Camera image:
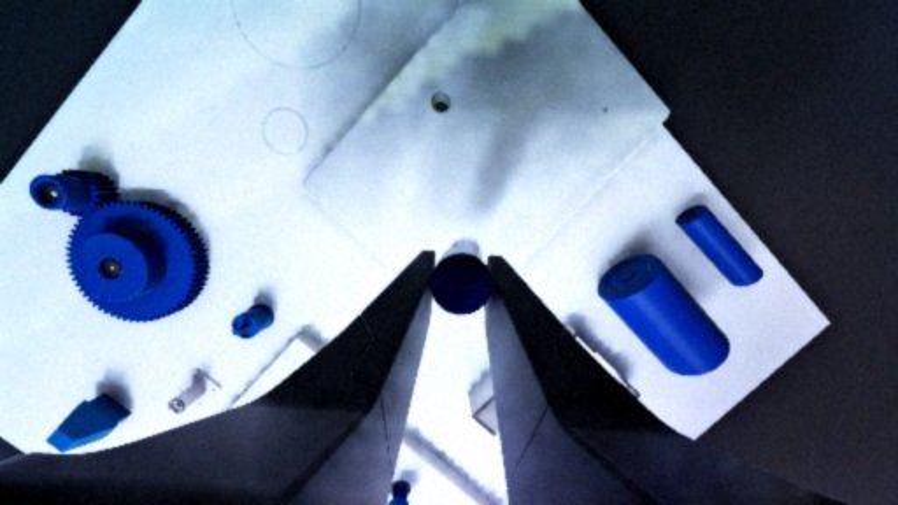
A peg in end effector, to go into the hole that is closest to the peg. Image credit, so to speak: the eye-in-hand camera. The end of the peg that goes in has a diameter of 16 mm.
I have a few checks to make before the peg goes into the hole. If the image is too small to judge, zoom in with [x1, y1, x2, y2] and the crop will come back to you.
[350, 200, 530, 380]
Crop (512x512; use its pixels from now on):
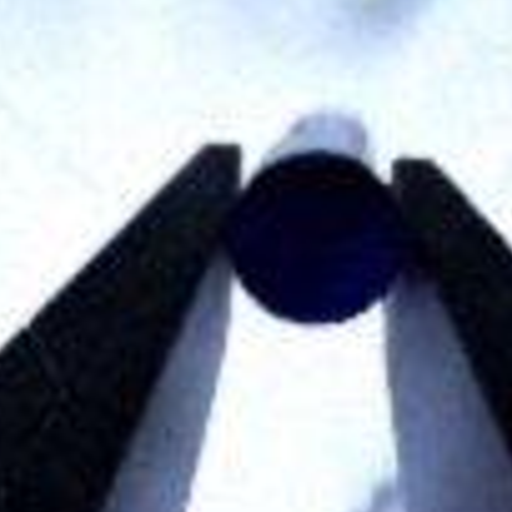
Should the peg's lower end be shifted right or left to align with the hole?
Right
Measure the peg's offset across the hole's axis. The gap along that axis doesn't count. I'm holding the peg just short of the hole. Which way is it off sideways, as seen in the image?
Left.
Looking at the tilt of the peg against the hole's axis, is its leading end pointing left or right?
Right
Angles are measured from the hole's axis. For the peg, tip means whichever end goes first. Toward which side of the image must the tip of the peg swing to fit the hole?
Left
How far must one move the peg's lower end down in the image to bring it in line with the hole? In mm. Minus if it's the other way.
0
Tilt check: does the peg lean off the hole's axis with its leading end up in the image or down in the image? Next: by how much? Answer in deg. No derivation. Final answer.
5.8° down
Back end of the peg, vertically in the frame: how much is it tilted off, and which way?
5.8°, up
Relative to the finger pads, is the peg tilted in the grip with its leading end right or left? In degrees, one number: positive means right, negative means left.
1.0
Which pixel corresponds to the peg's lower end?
[308, 185]
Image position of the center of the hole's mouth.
[329, 153]
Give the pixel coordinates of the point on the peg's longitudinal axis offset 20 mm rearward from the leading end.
[309, 201]
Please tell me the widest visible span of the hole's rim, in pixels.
95
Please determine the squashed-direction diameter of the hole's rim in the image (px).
92
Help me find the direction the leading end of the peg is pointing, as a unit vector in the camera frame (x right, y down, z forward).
[0.02, -0.05, 1.00]
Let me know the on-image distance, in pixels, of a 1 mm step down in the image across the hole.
5.5
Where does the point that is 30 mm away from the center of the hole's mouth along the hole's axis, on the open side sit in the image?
[348, 186]
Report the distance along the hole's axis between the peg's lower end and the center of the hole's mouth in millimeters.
Hard to tell from nearly end-on: about 24 to 41 mm. A side view would settle it.
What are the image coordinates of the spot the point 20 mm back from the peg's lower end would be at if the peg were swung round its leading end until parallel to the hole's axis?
[318, 217]
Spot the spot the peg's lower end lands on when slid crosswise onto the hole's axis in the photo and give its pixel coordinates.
[346, 183]
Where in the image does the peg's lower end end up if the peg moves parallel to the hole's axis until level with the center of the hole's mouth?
[298, 155]
